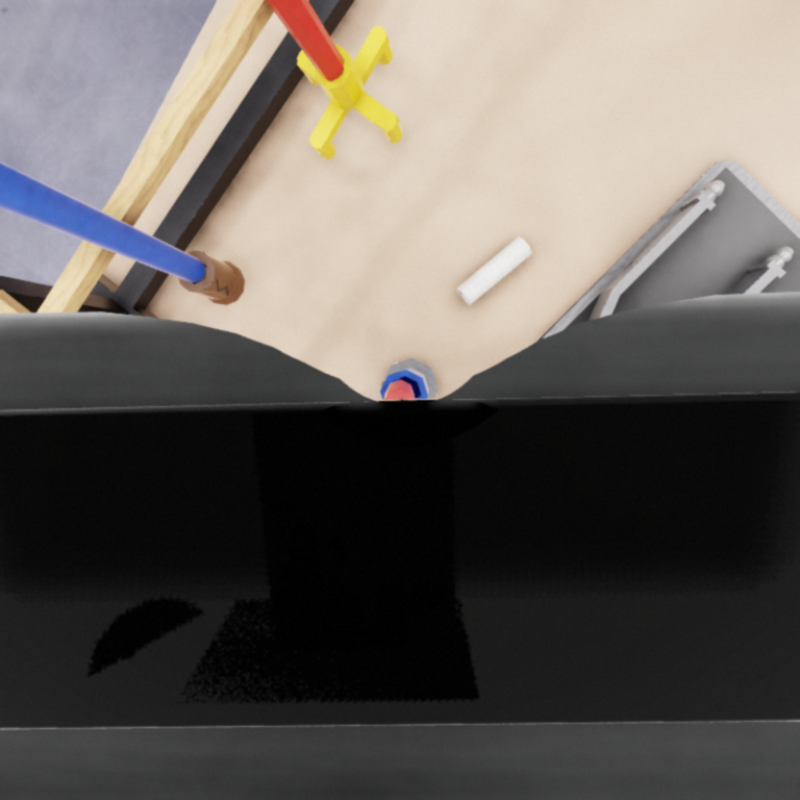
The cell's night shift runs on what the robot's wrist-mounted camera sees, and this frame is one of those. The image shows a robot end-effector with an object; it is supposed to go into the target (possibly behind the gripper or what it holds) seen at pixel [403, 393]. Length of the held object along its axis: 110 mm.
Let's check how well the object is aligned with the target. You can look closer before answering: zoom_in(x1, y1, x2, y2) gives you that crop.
zoom_in(340, 350, 450, 460)
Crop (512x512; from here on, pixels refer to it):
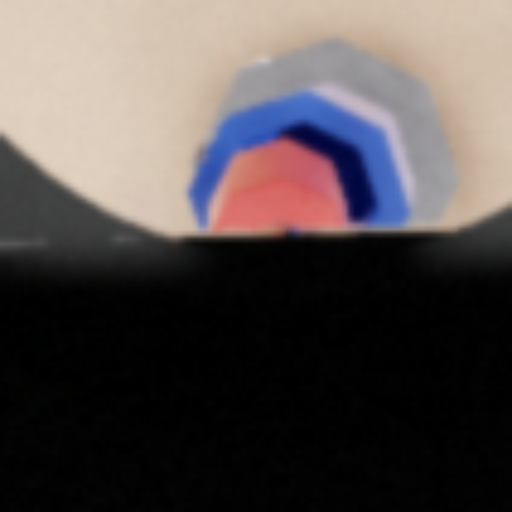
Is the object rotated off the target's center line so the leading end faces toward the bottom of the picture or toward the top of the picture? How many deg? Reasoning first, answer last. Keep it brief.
Leading end at (279, 203)
10 mm back along its center line: (279, 223)
If it were straight, that would be at (273, 208)
The difference has a component of 15.5 px toward the bottom of the picture
At about 7.26 px/mm, that's 15.5 / 7.26 = 2.1 mm
Its tail end leans asin(2.1 / 10) = 12° that way, so its leading end points toward the top of the picture
Answer: up, 12°
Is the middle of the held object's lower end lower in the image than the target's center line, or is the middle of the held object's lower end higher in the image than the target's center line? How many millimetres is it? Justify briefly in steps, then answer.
Leading end at (279, 203), target at (298, 202)
Gap along the axis ≈ 2.8 mm
Pushed straight in, it lands at (280, 201)
Its miss has a component of 0.1 px toward the top of the picture
Scale that way ≈ 6.94 px/mm
Offset = 0.1 / 6.94 = 0.0 mm
Answer: 0.0 mm
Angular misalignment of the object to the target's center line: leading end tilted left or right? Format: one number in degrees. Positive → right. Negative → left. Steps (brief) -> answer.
Leading end at (279, 203)
10 mm back along its center line: (279, 223)
If it were straight, that would be at (273, 208)
The difference has a component of 5.1 px right
At about 7.26 px/mm, that's 5.1 / 7.26 = 0.7 mm
Its tail end leans asin(0.7 / 10) = 4° that way, so its leading end points left
Answer: -4
